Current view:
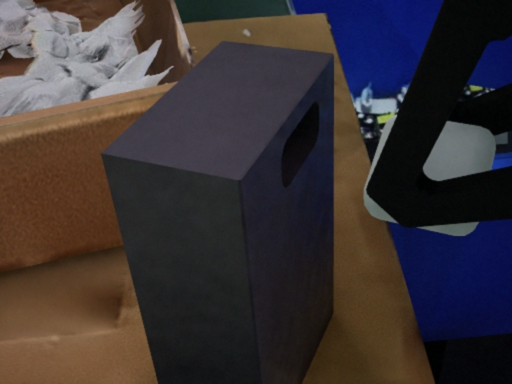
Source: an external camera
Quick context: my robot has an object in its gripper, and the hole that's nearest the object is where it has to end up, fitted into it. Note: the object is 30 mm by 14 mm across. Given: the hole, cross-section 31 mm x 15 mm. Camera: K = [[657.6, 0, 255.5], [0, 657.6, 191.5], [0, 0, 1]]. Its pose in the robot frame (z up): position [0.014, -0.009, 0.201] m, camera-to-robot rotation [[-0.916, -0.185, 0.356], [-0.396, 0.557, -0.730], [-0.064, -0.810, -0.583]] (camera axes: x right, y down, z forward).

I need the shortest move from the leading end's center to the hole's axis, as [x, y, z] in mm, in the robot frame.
[0.0, -0.8, 1.8]
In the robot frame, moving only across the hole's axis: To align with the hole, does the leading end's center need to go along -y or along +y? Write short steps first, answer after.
Move down in the image ≈ -1.9 mm, along [0.00, 0.56, -0.83]
Move farther from the camera ≈ -0.3 mm, along [0.00, -0.83, -0.56]
y: -1.9 × 0.56 + -0.3 × -0.83 = -0.8 mm
=> -y
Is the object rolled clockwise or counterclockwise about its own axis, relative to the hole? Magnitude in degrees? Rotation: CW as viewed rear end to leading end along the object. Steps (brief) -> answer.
Across its leading end, its midline runs from (360, 204) to (386, 123)
Matched to the hole, that would run from (360, 190) to (386, 137)
So it's rolled about 25° counterclockwise
=> counterclockwise, 25°
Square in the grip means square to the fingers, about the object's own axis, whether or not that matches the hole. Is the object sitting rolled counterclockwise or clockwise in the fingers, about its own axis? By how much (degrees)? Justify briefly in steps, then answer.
Across its leading end, its midline runs from (360, 204) to (386, 123)
Square in the fingers, that would run from (360, 190) to (386, 137)
So it's rolled about 23° counterclockwise
=> counterclockwise, 23°
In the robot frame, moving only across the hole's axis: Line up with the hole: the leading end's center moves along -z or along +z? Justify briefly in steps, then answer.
Move down in the image ≈ -1.9 mm, along [0.00, 0.56, -0.83]
Move farther from the camera ≈ -0.3 mm, along [0.00, -0.83, -0.56]
z: -1.9 × -0.83 + -0.3 × -0.56 = 1.7 mm
=> +z
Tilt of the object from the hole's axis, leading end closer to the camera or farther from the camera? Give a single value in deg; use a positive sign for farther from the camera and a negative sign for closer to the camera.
-1
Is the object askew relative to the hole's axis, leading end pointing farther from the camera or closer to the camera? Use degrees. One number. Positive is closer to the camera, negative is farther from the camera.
1
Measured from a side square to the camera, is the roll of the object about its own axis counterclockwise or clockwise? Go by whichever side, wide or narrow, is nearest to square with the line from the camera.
clockwise
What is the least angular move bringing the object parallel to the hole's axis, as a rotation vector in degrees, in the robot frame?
[0, 1, 0]
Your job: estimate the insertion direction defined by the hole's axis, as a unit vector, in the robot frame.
[1.00, 0.00, 0.00]
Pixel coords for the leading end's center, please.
(374, 162)
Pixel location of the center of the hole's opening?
(301, 143)
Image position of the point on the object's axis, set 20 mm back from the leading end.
(448, 176)
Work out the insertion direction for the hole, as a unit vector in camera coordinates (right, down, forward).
[-0.92, -0.18, 0.36]
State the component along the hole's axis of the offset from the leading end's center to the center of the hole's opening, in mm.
21.4 mm
